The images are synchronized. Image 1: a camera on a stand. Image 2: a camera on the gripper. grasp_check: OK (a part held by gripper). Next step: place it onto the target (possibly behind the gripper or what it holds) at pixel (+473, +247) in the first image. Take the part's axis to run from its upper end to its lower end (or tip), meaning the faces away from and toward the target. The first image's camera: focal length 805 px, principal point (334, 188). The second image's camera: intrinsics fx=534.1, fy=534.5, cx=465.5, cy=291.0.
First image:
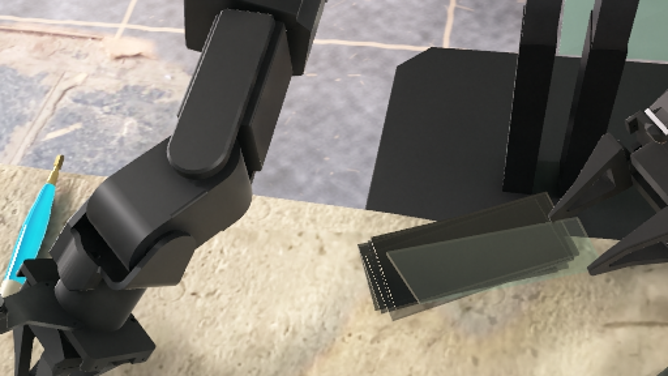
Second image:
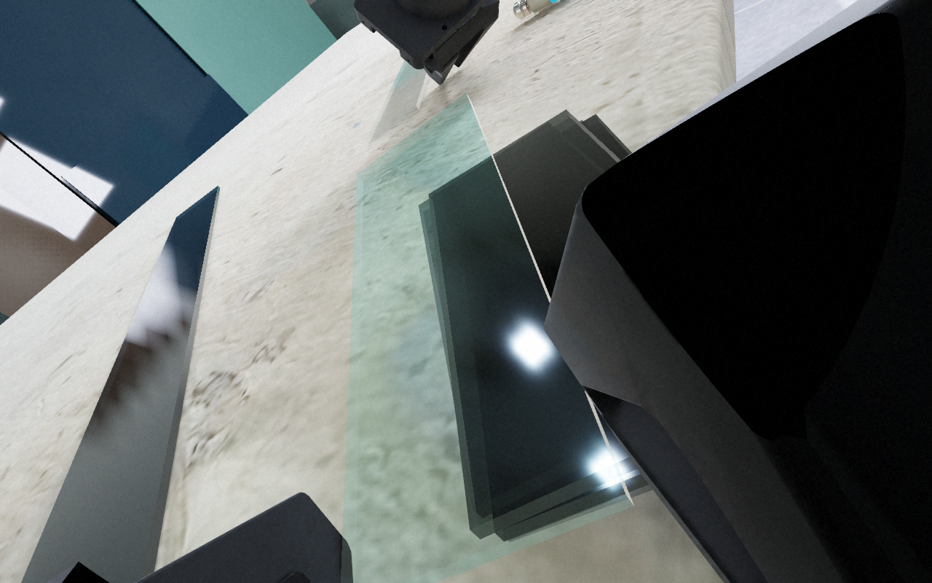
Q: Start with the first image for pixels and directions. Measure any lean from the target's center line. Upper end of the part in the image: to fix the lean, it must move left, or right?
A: left
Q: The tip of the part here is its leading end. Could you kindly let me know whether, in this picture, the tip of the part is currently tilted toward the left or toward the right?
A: The tip is tilted toward the left.
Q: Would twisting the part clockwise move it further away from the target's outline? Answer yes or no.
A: Yes
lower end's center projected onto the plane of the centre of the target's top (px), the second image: (462, 293)
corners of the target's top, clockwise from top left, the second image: (427, 194), (566, 108), (841, 361), (468, 533)
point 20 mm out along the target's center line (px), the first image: (474, 233)
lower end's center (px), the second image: (435, 258)
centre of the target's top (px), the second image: (536, 238)
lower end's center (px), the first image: (494, 261)
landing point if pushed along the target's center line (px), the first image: (492, 270)
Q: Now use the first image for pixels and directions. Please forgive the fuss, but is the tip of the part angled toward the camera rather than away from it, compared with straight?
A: Yes
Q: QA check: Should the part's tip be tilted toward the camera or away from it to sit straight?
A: The tip should be tilted 4° away from the camera.
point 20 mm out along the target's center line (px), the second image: (502, 181)
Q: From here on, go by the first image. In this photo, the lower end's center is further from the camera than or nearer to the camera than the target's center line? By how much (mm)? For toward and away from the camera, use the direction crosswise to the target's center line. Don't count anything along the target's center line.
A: nearer, 19.9 mm
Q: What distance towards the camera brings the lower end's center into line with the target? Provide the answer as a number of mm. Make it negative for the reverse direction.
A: -19.9
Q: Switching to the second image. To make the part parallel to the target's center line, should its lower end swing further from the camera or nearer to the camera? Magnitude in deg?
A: nearer, 7°
